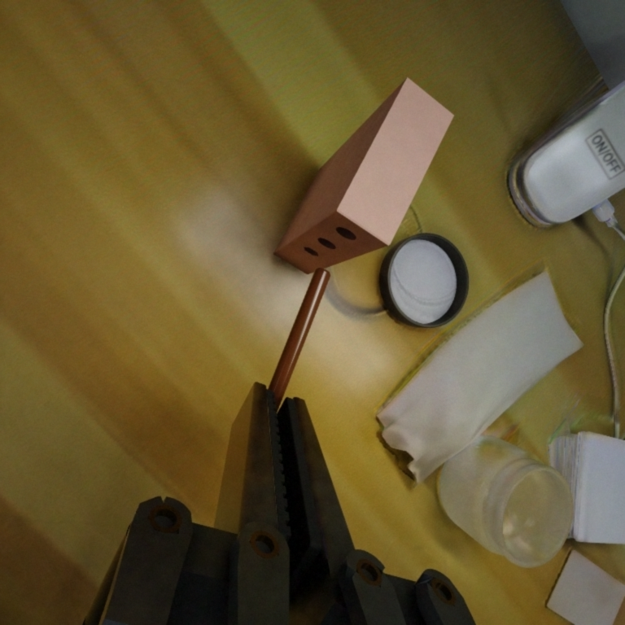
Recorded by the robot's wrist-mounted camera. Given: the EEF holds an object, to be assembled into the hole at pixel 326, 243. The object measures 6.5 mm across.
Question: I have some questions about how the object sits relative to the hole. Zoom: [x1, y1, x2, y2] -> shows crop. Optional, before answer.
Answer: [270, 230, 380, 340]
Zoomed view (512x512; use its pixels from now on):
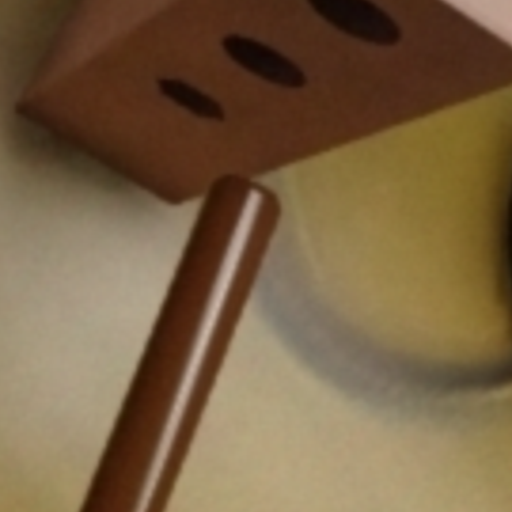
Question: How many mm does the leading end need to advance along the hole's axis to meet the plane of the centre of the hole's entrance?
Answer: 8.4 mm
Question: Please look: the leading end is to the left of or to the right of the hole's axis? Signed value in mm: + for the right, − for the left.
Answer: 3.8
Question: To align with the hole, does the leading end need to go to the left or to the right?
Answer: Left
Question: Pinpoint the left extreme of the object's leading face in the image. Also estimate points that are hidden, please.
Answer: (213, 173)
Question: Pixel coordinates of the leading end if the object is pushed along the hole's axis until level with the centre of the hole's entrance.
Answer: (294, 102)
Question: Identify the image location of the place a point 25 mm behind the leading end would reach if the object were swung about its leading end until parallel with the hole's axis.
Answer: (112, 451)
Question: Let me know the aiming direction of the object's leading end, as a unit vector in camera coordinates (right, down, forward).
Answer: [0.36, -0.92, 0.16]
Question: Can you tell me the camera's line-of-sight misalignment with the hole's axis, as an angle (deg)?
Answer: 71°
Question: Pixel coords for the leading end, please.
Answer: (249, 188)
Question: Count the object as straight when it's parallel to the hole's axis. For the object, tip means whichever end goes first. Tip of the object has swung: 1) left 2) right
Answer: 1
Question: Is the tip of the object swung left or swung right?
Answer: It's swung left.
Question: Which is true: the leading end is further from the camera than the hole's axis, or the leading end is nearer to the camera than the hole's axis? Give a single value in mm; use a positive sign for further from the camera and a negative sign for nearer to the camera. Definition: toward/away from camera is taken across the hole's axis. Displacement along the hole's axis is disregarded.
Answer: 5.5
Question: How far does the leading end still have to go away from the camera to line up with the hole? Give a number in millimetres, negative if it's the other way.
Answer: -5.5
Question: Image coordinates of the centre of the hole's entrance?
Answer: (263, 61)
